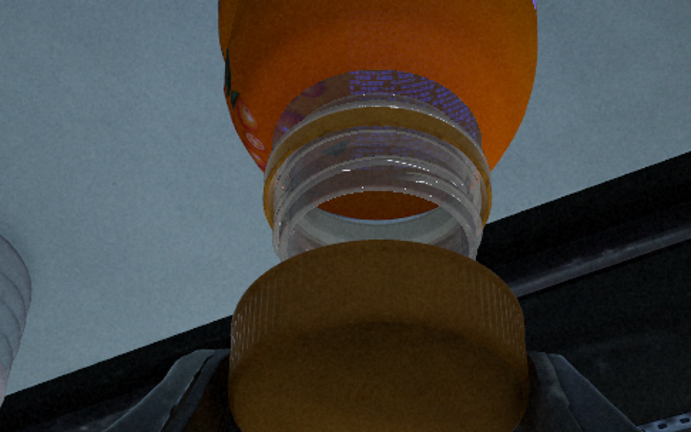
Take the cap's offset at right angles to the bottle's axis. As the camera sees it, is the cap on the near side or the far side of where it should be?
the near side
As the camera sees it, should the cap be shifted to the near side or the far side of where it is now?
the far side
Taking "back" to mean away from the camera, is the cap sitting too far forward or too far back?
too far forward
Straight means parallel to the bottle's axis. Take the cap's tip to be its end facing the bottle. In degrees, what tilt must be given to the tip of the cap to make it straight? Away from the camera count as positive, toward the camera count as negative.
-2°
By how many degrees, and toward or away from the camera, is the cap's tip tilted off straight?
2 degrees, away from the camera.
